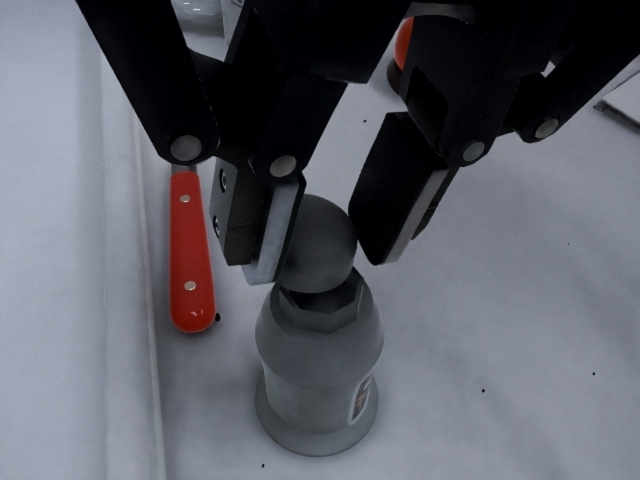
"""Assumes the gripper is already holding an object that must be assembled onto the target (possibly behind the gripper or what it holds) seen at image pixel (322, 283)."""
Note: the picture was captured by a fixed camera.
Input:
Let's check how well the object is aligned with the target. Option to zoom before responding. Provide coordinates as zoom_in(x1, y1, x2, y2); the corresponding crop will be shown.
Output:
zoom_in(170, 150, 400, 380)
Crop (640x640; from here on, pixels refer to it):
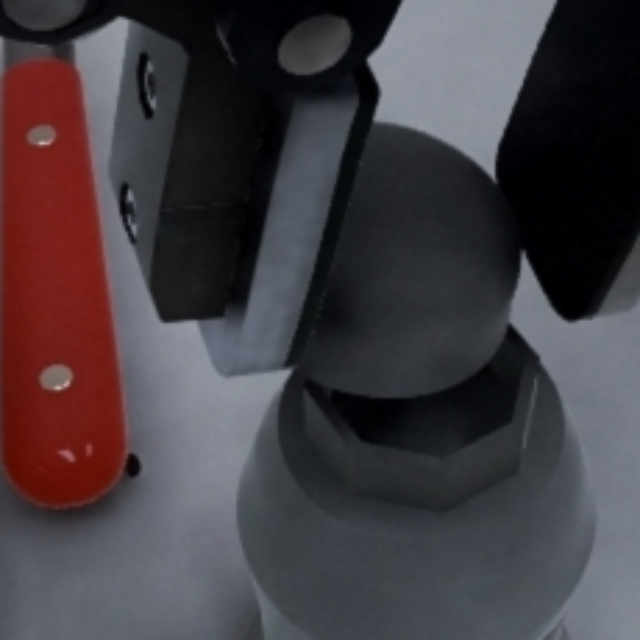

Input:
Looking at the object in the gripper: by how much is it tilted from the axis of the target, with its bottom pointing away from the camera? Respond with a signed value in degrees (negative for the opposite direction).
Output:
0
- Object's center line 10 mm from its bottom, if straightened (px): (368, 208)
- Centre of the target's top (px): (423, 372)
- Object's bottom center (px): (368, 276)
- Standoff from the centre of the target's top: 6.1 mm
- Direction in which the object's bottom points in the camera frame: [-0.24, 0.65, 0.73]

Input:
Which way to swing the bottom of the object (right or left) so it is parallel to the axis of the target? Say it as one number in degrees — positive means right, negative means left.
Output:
12

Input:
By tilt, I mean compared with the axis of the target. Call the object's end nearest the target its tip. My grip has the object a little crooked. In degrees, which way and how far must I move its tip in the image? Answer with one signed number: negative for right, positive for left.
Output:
-12°
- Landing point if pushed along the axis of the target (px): (367, 315)
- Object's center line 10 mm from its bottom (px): (390, 210)

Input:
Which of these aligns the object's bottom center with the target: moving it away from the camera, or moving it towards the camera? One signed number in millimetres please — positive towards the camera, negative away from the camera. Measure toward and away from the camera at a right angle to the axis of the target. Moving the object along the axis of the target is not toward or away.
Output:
7.2
